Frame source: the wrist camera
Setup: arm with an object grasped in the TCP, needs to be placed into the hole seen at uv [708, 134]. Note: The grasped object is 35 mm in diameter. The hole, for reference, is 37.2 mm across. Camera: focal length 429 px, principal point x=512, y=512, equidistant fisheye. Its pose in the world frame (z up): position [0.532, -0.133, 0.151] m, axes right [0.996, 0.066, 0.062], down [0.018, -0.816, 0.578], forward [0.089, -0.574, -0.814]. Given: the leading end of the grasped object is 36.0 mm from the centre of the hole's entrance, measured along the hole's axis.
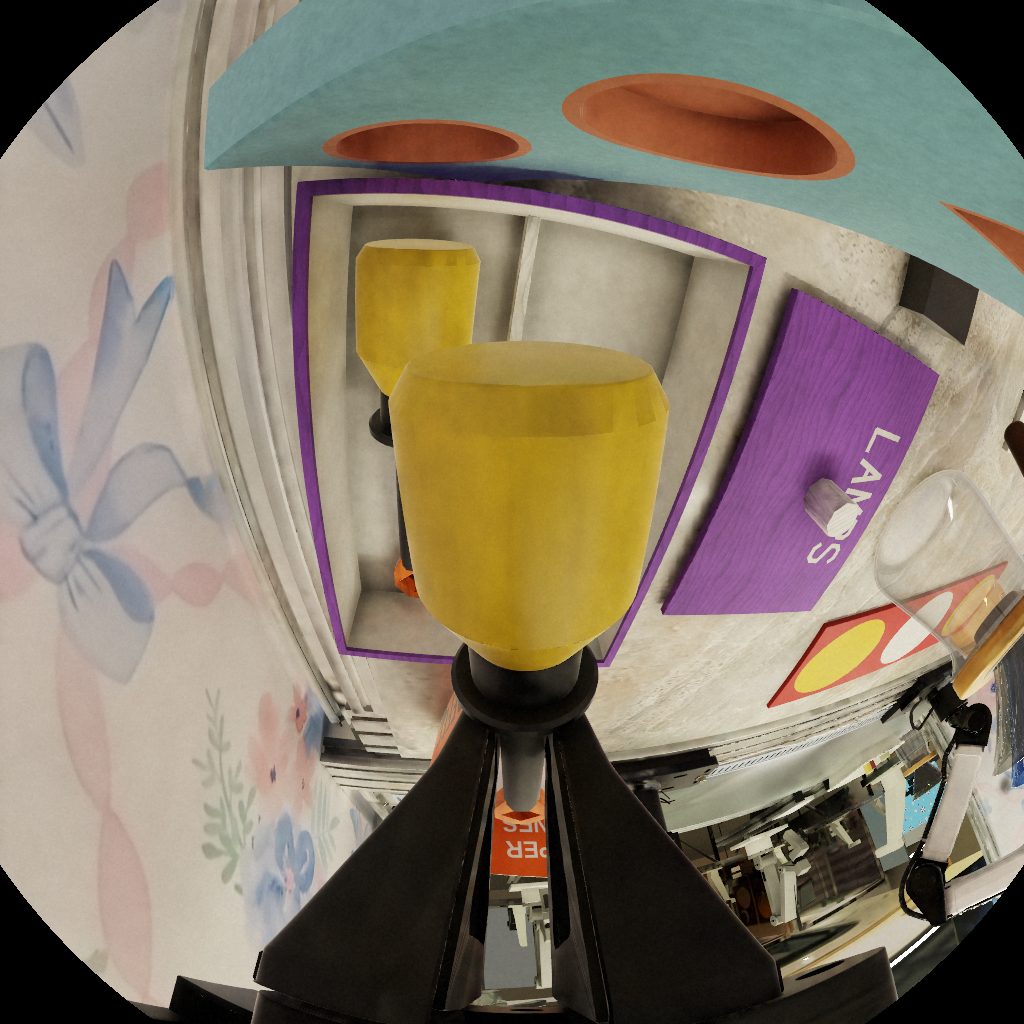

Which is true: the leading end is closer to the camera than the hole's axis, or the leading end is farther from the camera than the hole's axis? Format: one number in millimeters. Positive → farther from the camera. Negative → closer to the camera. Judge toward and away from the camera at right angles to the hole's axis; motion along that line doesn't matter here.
-16
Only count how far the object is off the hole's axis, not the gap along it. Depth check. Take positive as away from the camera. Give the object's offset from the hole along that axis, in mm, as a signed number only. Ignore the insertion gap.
-16
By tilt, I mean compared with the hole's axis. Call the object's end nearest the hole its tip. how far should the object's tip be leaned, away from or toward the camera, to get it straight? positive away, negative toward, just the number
-3°
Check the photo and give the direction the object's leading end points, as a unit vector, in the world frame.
[-0.07, 0.99, -0.08]
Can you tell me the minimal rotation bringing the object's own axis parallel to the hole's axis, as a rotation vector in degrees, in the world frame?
[4, 0, -4]
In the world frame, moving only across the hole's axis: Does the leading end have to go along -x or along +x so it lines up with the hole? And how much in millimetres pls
+x, 24 mm
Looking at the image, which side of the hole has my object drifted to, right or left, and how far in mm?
Left, 20 mm
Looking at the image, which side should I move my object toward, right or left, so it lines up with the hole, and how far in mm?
Right, 20 mm
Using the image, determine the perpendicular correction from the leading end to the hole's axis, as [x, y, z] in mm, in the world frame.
[23.9, 0.0, -9.1]
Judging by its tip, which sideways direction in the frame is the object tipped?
Left
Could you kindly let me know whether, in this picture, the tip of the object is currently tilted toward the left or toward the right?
The tip is tilted toward the left.
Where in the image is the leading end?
x=529, y=357
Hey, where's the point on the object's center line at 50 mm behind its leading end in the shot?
x=525, y=642
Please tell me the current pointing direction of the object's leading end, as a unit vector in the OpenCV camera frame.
[-0.01, -0.86, -0.51]
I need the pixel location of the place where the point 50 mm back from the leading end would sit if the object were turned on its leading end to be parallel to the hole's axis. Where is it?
x=505, y=627
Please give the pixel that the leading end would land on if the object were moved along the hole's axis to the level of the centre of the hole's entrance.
x=552, y=74
